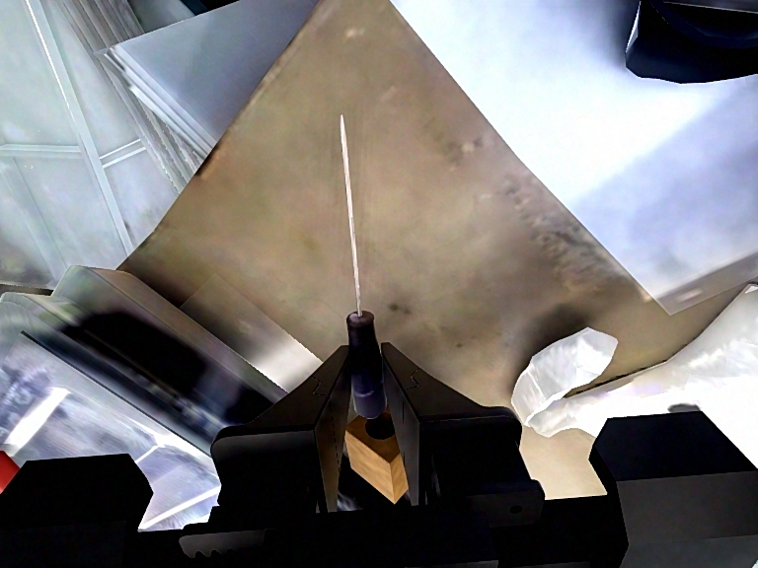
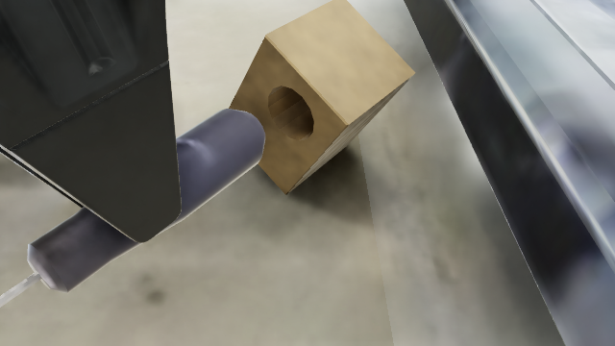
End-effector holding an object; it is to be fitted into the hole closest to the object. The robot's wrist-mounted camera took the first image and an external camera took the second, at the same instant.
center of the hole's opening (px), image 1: x=381, y=425
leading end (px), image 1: x=371, y=411
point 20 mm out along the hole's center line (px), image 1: x=378, y=399
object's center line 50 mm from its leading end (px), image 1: x=361, y=329
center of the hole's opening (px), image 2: x=290, y=114
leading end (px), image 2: x=251, y=128
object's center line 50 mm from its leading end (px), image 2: x=75, y=250
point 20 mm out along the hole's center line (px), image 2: x=240, y=147
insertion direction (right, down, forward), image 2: [0.63, -0.51, 0.59]
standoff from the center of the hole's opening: 18 mm
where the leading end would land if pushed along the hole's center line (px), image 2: x=296, y=98
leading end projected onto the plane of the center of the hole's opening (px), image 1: x=374, y=434
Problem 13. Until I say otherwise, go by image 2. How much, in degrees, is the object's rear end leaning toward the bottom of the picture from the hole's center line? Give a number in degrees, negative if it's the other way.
1
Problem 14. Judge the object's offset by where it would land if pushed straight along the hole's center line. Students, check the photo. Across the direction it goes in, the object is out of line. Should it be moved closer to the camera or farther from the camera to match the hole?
Farther
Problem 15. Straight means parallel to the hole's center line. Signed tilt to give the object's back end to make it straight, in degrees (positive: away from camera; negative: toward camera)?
-2°
